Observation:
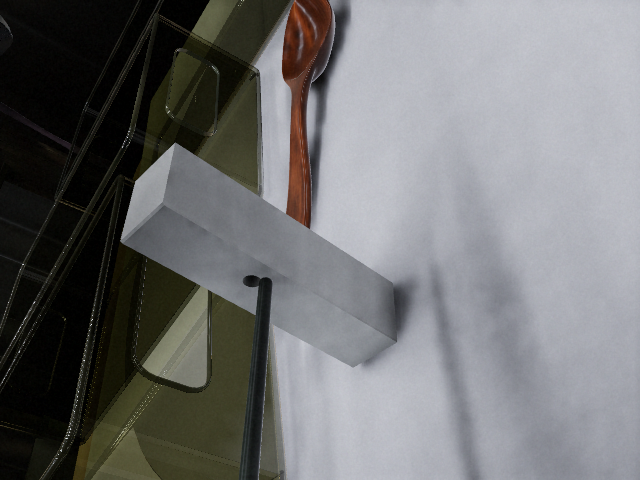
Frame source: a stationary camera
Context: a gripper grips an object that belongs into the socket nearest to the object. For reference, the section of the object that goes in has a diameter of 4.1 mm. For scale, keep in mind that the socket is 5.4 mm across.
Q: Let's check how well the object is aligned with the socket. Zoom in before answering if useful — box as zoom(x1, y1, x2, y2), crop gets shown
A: zoom(210, 250, 340, 380)
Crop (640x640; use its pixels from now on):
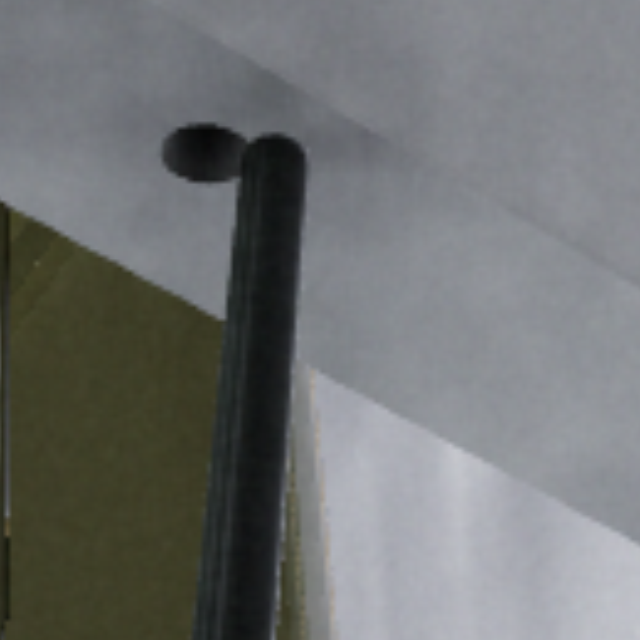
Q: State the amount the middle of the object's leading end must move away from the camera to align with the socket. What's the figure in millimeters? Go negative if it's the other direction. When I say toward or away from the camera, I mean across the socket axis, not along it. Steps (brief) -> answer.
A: Leading end at (276, 146), socket at (206, 154)
Gap along the axis ≈ 1.5 mm
Pushed straight in, it lands at (278, 126)
Its miss has a component of 32.4 px nearer to the camera
Scale that way ≈ 11.21 px/mm
Offset = 32.4 / 11.21 = 2.9 mm
So: 2.9
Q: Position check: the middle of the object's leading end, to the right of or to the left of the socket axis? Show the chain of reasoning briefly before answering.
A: Leading end at (276, 146), socket at (206, 154)
Gap along the axis ≈ 1.5 mm
Pushed straight in, it lands at (278, 126)
Its miss has a component of 69.3 px to the right
Scale that way ≈ 17.47 px/mm
Offset = 69.3 / 17.47 = 4.0 mm
So: Right
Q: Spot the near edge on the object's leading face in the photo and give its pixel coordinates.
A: (278, 124)
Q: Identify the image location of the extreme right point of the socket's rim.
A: (253, 157)
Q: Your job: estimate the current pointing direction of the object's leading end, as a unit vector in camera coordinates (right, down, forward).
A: [0.02, -0.73, 0.68]
